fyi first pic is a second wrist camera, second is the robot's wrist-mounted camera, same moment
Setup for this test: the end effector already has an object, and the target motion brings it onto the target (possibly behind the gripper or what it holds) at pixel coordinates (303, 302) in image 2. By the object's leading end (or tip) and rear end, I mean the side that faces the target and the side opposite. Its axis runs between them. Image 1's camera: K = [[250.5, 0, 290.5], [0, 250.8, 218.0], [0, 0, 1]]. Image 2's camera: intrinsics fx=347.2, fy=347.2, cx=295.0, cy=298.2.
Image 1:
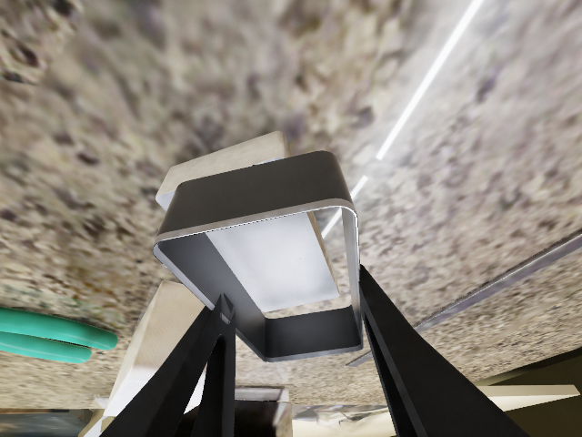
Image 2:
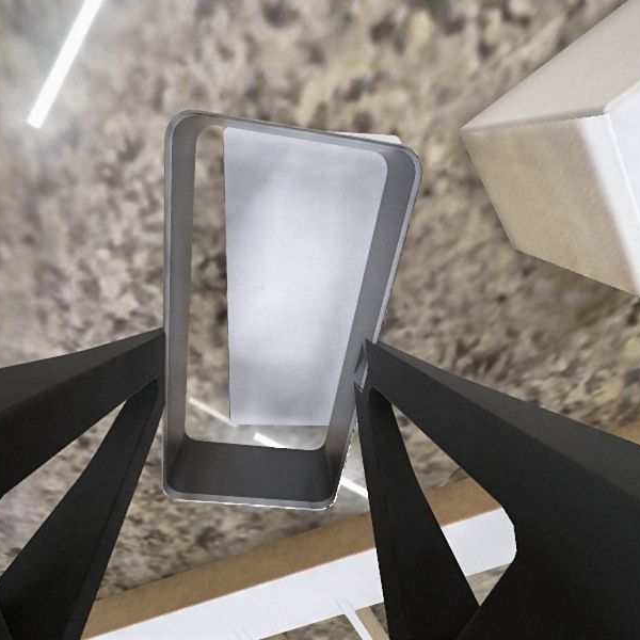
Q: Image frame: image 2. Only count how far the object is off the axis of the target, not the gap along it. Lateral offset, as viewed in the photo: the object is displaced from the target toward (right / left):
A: Left

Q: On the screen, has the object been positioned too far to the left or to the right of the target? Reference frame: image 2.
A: It has been positioned too far to the left.

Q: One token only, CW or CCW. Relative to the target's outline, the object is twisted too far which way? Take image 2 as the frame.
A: CW

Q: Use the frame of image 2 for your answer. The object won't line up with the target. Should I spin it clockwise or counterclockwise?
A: Spin it 5° counterclockwise.

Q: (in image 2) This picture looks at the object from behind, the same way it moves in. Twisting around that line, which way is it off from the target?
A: Clockwise.

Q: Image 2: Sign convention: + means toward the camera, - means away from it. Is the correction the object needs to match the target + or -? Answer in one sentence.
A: The correction is +.

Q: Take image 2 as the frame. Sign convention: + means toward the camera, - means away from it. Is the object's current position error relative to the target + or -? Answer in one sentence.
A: The error is -.

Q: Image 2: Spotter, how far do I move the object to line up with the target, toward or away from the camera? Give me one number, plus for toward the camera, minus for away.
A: +2 mm
